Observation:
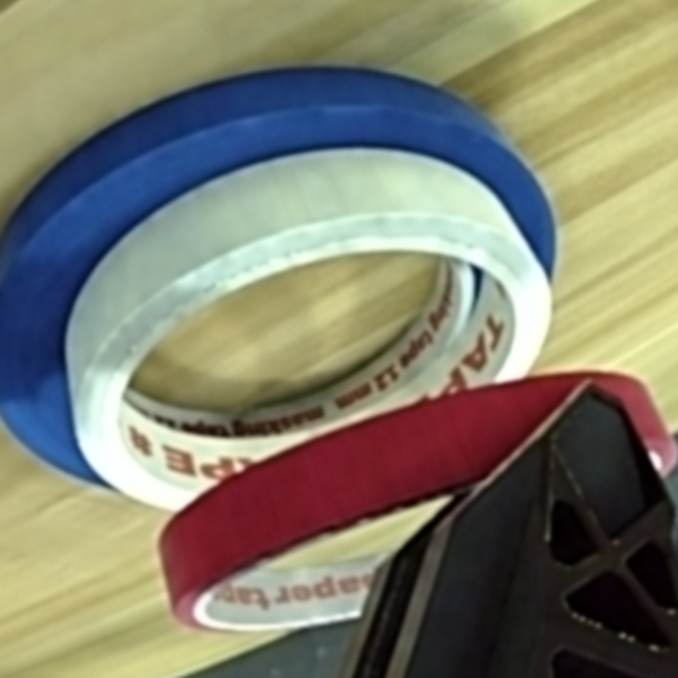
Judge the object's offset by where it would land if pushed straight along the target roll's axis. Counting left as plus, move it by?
6.6 mm
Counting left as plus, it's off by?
-6.6 mm
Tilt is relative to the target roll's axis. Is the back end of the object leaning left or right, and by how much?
Left, 4°
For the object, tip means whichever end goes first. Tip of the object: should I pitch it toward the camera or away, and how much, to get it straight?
Away, 7°
